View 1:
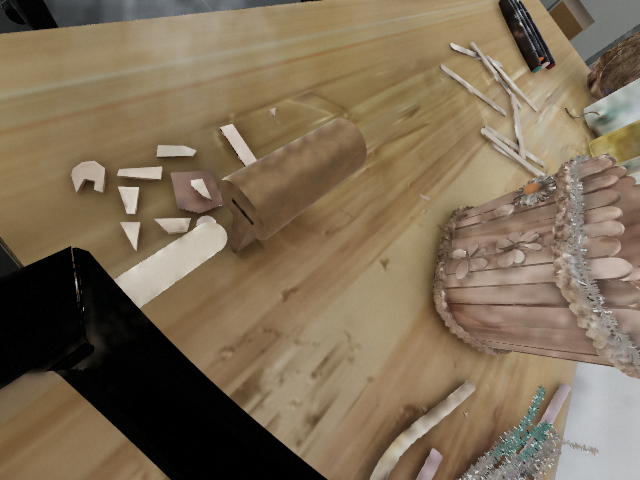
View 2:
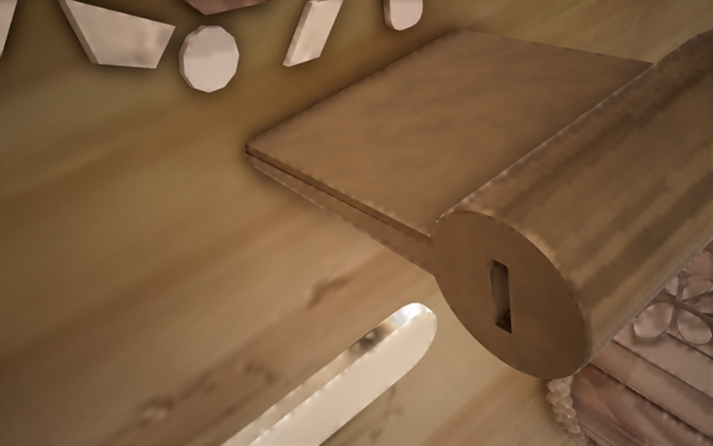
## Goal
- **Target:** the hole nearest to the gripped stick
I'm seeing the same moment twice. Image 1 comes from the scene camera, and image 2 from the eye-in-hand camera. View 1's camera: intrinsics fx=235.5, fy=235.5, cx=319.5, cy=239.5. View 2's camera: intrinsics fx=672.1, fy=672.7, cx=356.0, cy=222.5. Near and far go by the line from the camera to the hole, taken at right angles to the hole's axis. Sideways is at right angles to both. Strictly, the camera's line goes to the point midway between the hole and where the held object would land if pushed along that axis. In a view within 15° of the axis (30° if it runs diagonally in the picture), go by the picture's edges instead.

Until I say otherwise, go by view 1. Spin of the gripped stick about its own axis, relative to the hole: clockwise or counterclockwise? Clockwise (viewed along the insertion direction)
Clockwise
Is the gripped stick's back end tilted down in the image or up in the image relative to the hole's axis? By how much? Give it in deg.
Down, 1 degree
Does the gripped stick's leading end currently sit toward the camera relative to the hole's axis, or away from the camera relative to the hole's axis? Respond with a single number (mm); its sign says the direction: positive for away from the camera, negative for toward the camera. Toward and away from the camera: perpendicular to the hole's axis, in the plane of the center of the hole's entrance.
3.7
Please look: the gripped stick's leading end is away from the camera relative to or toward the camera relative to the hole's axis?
Away
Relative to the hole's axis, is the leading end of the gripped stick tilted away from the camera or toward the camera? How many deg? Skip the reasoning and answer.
Toward, 1 degree
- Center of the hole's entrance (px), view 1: (242, 211)
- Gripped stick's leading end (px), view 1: (223, 228)
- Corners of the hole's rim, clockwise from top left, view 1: (232, 197), (254, 223), (252, 225), (231, 200)
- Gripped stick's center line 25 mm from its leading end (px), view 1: (146, 280)
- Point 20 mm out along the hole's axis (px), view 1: (185, 248)
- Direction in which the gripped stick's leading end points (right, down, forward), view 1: [0.66, -0.59, 0.46]
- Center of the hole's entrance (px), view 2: (500, 296)
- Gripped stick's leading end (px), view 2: (432, 318)
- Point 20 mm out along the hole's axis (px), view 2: (373, 403)
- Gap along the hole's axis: 7.4 mm
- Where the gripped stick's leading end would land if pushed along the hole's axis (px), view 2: (475, 284)
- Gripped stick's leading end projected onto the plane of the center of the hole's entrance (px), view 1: (242, 216)
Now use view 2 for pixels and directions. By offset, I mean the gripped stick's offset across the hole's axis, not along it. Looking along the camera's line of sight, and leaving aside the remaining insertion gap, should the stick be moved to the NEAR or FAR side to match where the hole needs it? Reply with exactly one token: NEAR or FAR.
NEAR
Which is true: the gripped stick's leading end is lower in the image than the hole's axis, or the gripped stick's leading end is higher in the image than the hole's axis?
Higher
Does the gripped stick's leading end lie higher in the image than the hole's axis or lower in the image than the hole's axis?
Higher
